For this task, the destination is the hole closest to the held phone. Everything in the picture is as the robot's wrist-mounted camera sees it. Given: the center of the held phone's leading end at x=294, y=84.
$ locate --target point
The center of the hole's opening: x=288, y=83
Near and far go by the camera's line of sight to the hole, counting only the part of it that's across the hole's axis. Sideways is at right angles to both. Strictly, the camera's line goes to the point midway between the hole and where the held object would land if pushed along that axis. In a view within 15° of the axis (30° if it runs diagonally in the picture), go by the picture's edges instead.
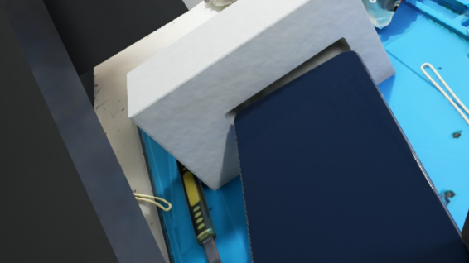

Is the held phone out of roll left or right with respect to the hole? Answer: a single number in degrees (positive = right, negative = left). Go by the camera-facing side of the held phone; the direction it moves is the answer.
0
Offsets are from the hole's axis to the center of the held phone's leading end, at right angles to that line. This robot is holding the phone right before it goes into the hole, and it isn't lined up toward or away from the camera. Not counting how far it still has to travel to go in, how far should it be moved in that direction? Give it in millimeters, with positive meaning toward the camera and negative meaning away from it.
-5 mm
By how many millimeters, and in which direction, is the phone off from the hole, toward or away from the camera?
5 mm toward the camera
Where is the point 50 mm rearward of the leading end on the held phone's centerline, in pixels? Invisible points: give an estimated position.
x=316, y=150
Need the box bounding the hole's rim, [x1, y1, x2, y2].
[224, 40, 350, 125]
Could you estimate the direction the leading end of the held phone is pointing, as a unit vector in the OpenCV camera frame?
[-0.21, -0.59, 0.78]
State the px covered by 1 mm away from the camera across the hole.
1.4
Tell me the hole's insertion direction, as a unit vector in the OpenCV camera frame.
[-0.33, -0.54, 0.77]
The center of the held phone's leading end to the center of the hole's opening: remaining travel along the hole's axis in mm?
10 mm
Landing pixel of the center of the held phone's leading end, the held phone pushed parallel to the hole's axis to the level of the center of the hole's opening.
x=289, y=74
